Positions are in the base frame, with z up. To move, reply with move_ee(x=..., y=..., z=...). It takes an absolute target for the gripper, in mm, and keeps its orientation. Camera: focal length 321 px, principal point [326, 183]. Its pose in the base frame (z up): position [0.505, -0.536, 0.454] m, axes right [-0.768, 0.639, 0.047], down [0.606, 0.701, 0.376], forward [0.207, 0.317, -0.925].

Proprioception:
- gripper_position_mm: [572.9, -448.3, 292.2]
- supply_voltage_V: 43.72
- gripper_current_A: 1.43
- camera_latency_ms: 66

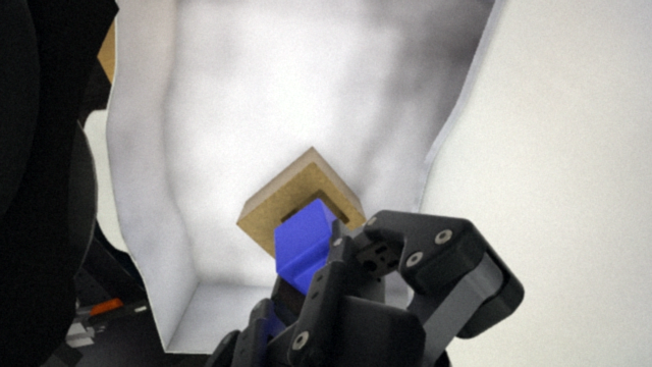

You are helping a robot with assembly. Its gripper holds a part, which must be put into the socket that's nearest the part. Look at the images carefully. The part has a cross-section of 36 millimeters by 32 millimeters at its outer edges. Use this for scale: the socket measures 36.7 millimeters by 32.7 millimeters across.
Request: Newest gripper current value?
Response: 1.43 A
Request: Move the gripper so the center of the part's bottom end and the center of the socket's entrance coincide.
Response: move_ee(x=572.0, y=-444.2, z=276.9)
